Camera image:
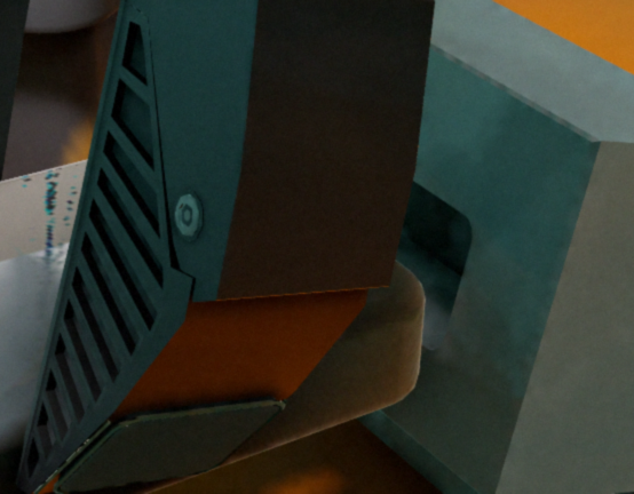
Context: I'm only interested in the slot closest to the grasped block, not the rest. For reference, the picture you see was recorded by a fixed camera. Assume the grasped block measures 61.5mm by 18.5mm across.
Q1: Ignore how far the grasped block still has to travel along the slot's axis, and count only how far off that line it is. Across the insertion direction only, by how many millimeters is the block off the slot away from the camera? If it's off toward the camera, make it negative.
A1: -13.8 mm
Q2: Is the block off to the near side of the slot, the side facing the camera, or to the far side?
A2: near
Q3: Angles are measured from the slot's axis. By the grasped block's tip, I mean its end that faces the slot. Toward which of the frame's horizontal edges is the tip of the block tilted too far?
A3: Toward the top edge
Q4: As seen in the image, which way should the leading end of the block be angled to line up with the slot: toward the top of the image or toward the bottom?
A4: bottom
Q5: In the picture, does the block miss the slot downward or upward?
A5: It misses downward in the picture.
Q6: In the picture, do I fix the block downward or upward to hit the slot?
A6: Fix it upward in the picture.
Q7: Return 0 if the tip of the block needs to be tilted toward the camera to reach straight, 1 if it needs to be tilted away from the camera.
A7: 1
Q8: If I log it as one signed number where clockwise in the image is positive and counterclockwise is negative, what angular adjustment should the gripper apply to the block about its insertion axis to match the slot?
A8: -3°
